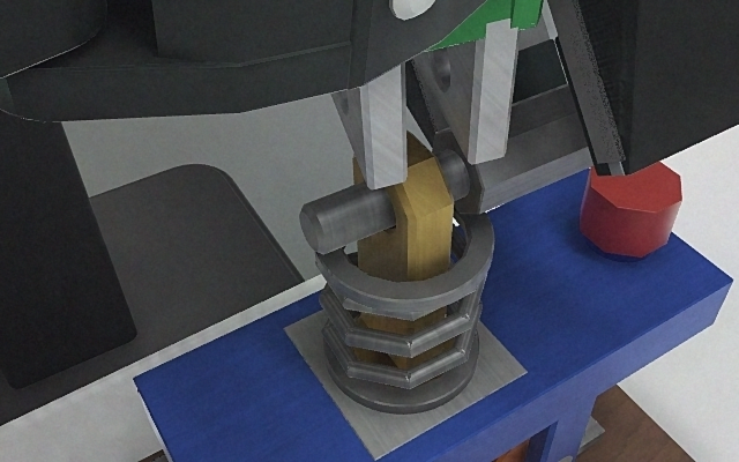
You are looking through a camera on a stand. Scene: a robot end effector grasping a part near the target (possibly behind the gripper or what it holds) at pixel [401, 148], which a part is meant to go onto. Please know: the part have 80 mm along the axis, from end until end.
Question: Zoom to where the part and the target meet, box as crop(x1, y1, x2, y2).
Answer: crop(330, 0, 590, 260)
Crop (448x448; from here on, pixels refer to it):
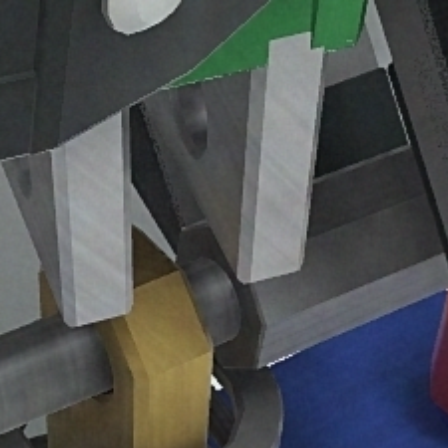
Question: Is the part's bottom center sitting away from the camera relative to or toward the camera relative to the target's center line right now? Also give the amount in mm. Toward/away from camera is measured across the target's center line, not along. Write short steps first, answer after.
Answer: Bottom at (135, 197), target at (122, 256)
Gap along the axis ≈ 4.9 mm
Pushed straight on, it lands at (134, 244)
Its miss has a component of 12.9 px away from the camera
Scale that way ≈ 7.3 px/mm
Offset = 12.9 / 7.3 = 1.8 mm
Answer: Away, 1.8 mm
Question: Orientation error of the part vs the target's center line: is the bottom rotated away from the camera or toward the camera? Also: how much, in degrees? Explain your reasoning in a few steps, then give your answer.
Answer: Bottom at (135, 197)
10 mm back along its center line: (134, 100)
If it were straight, that would be at (138, 92)
The difference has a component of 7.8 px toward the camera
At about 6.97 px/mm, that's 7.8 / 6.97 = 1.1 mm
Its upper end leans asin(1.1 / 10) = 6° that way, so its bottom points away from the camera
Answer: Away, 6 degrees
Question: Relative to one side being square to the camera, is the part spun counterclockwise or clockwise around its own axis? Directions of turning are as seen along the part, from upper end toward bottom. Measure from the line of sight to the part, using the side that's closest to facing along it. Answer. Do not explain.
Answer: Counterclockwise
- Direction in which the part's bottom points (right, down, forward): [0.05, 0.63, 0.78]
